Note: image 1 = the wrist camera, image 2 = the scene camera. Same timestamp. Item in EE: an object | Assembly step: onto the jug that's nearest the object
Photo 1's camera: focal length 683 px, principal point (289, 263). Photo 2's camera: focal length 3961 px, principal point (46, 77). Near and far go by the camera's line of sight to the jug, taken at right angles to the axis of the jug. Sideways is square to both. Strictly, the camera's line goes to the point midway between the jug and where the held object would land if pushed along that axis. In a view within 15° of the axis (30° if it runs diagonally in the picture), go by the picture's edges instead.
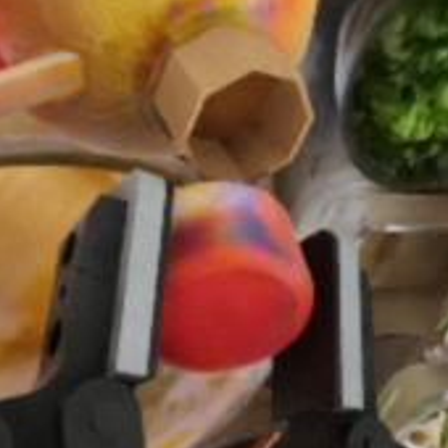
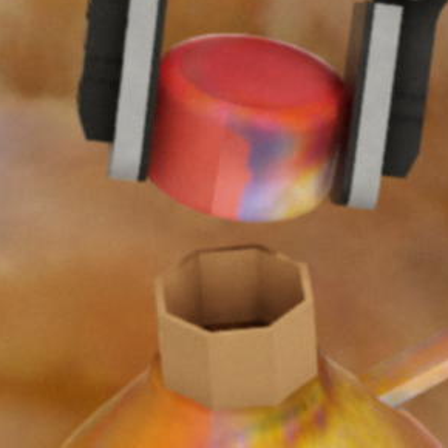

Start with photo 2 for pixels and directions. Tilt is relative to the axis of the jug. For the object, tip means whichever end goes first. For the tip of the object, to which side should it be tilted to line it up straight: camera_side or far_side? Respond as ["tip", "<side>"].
["tip", "far_side"]
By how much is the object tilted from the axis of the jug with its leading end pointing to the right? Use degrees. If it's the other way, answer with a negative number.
-11
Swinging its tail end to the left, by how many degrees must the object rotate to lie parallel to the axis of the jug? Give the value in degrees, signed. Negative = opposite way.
11
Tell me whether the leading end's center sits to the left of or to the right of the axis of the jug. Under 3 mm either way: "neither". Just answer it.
neither
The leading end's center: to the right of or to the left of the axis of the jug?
Right
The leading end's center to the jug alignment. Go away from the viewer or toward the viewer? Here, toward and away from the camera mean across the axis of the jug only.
Toward
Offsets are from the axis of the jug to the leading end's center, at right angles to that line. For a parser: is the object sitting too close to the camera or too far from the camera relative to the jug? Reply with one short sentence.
It is too far from the camera.
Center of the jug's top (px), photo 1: (250, 130)
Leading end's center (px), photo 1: (209, 244)
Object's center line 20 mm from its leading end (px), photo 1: (226, 314)
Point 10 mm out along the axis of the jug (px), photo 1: (270, 158)
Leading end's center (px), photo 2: (236, 176)
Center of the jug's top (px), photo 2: (232, 289)
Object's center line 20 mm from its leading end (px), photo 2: (251, 82)
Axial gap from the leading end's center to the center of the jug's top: 8.8 mm
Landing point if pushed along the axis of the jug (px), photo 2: (238, 215)
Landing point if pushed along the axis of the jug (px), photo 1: (195, 219)
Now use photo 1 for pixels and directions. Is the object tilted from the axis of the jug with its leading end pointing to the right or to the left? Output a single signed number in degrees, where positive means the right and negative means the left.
10
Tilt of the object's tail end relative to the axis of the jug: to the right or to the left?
Left
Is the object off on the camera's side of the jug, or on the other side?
the other side
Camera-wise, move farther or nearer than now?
Nearer
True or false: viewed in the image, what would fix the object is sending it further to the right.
True
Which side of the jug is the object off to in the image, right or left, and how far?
Left, 19.9 mm
